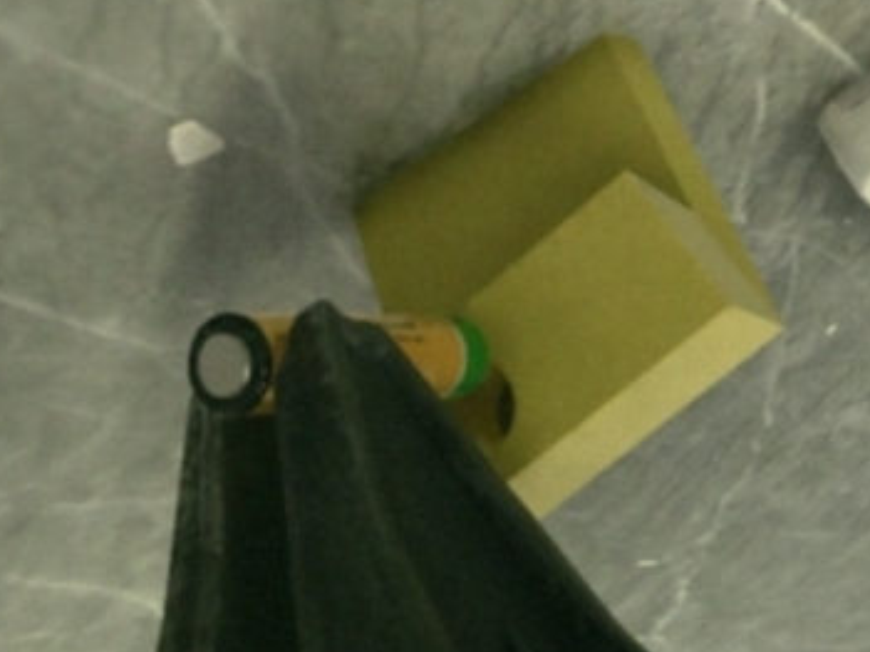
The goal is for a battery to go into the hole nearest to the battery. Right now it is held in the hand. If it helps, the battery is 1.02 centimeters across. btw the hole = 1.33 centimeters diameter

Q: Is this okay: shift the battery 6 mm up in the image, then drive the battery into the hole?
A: Not yet. That move goes the wrong way. Swing the battery's back end 5 degrees up in the image and 7 degrees towards the camera, pivoting on its leading end. Shift the battery 6 mm down in the image. Then push it straight in.
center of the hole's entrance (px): x=465, y=406
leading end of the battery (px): x=460, y=355
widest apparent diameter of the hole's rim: 107 px
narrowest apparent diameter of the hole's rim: 96 px
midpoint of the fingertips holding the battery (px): x=360, y=387
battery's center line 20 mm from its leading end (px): x=367, y=359
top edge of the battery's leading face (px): x=462, y=315
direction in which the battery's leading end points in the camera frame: [0.52, 0.08, 0.85]
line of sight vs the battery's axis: 31 degrees
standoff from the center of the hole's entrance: 2 mm
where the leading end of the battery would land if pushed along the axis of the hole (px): x=467, y=356
